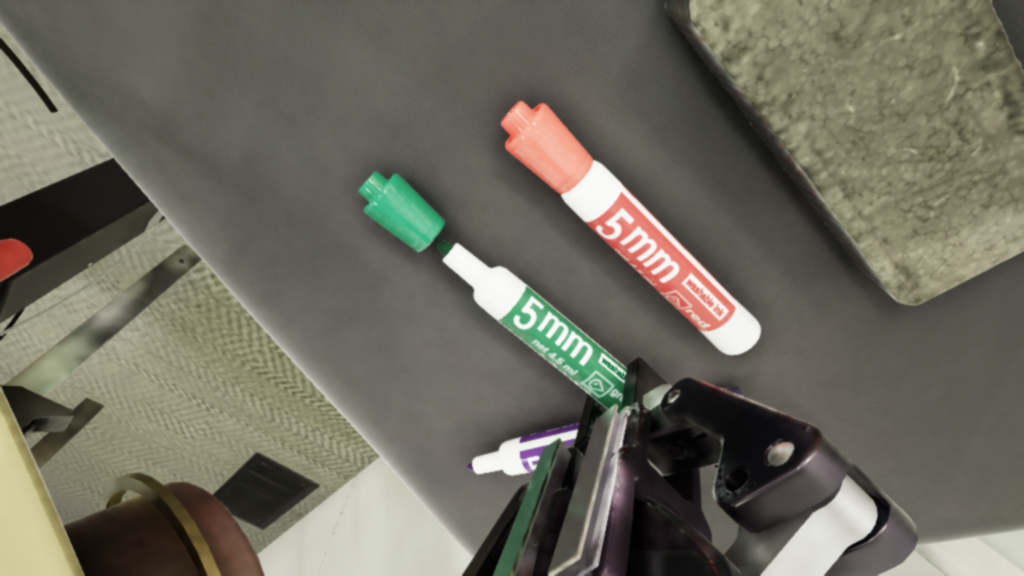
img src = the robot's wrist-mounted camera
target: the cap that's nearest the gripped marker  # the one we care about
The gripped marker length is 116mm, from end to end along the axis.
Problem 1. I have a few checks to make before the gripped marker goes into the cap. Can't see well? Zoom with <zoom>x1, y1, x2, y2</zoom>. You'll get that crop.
<zoom>390, 200, 510, 320</zoom>
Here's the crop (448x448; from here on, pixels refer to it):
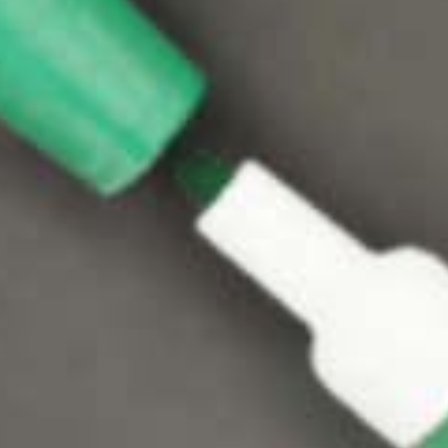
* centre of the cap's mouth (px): (156, 137)
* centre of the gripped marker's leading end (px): (181, 158)
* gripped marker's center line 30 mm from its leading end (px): (414, 349)
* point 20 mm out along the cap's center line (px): (304, 264)
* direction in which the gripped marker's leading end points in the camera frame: [-0.76, -0.63, -0.19]
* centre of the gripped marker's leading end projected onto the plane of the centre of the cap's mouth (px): (160, 141)
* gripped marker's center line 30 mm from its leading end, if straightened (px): (400, 347)
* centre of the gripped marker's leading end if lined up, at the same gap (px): (176, 154)
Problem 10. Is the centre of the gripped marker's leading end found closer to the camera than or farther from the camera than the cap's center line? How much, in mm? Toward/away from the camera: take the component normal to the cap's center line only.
Unclear from this view: probably between 8 mm closer and 2 mm farther. I'd look again from closer, or from another side.
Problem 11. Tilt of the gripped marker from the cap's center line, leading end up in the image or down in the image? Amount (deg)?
down, 1.4°
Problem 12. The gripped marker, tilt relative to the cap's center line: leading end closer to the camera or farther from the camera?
farther
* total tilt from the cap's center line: 9.3°
